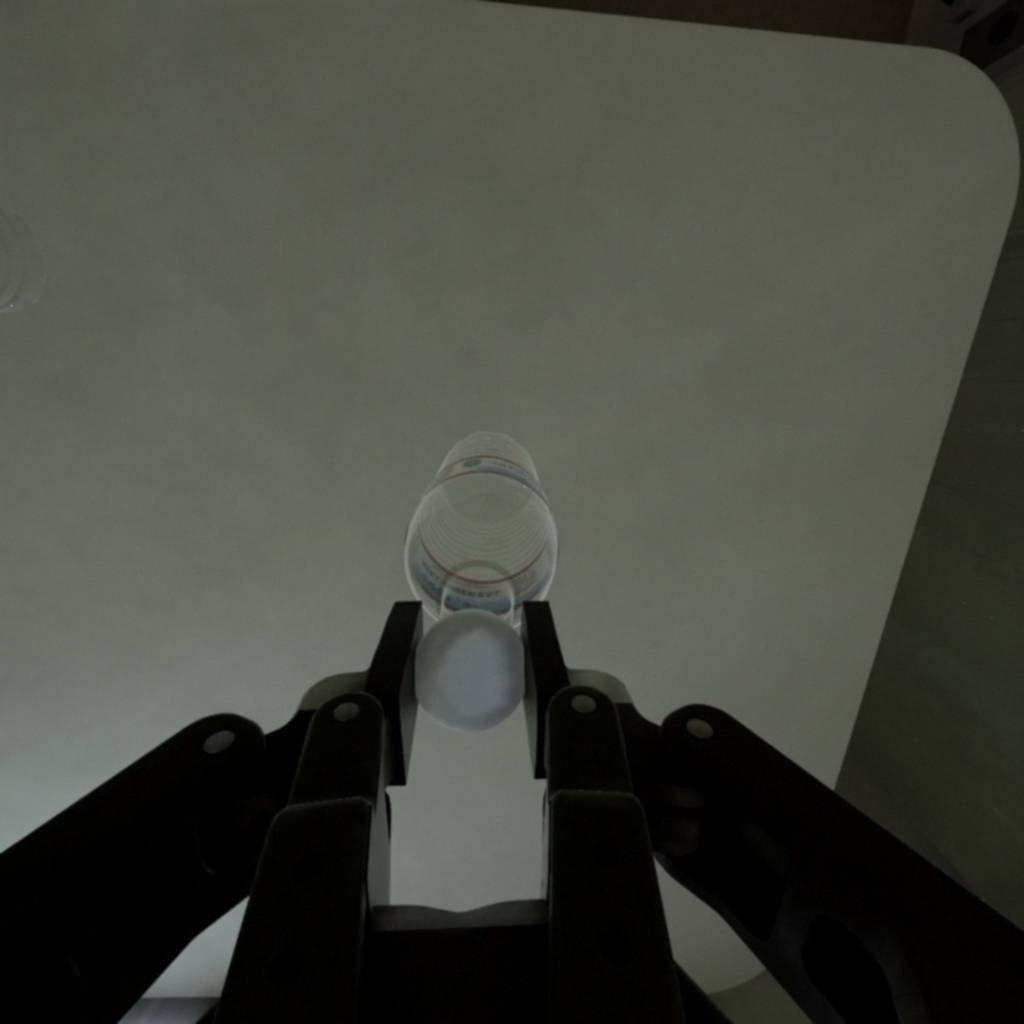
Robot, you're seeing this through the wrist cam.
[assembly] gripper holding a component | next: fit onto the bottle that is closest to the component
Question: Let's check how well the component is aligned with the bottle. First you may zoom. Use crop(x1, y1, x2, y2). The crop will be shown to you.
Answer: crop(400, 560, 620, 780)
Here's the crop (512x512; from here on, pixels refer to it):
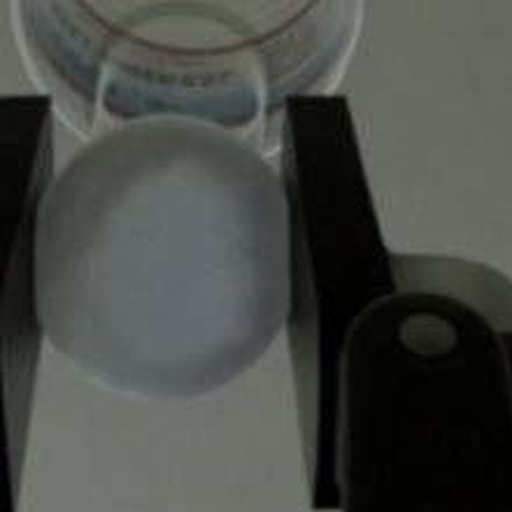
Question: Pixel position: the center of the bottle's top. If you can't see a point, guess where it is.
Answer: (179, 129)
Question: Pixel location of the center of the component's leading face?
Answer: (166, 244)
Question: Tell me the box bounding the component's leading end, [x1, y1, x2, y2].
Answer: [37, 114, 294, 379]
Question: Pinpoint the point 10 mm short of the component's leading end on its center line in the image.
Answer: (164, 258)
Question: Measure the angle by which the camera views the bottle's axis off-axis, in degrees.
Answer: 29 deg
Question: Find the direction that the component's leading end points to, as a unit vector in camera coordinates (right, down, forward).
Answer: [-0.06, 0.16, 0.99]
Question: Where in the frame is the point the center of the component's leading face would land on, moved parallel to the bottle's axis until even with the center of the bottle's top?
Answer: (174, 130)
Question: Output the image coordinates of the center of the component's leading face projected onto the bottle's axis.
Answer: (172, 243)
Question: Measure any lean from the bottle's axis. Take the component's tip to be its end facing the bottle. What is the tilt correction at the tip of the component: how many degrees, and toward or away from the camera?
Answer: 27° toward the camera
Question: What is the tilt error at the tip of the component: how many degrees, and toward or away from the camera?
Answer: 27° away from the camera
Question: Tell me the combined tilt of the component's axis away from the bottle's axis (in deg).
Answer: 27 deg
